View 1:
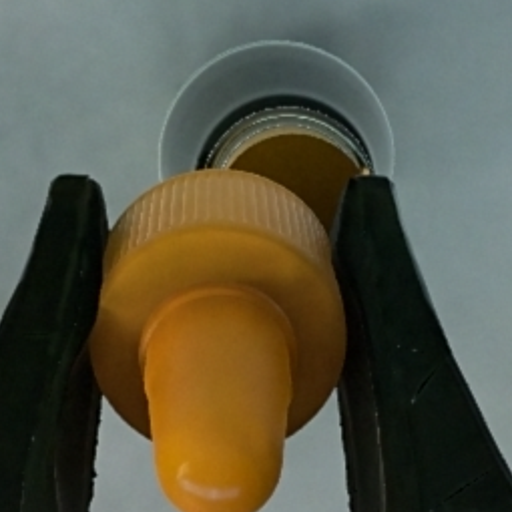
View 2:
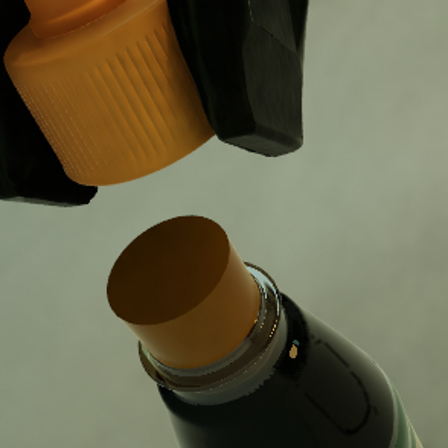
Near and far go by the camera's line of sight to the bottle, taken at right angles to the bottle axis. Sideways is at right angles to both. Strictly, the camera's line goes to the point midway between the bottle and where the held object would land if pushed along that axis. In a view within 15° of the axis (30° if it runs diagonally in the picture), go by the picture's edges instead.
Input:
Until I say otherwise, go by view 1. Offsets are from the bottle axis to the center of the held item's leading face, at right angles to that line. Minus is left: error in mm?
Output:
-11.7 mm
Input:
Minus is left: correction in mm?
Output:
11.7 mm
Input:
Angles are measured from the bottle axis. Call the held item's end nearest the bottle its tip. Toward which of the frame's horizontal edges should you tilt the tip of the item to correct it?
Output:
Toward the bottom edge
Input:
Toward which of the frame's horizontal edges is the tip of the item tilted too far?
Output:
Toward the top edge
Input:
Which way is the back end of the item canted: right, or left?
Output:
It's canted right.
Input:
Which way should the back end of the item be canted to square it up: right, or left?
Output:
It should be canted left.
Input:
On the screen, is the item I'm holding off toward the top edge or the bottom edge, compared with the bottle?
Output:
bottom
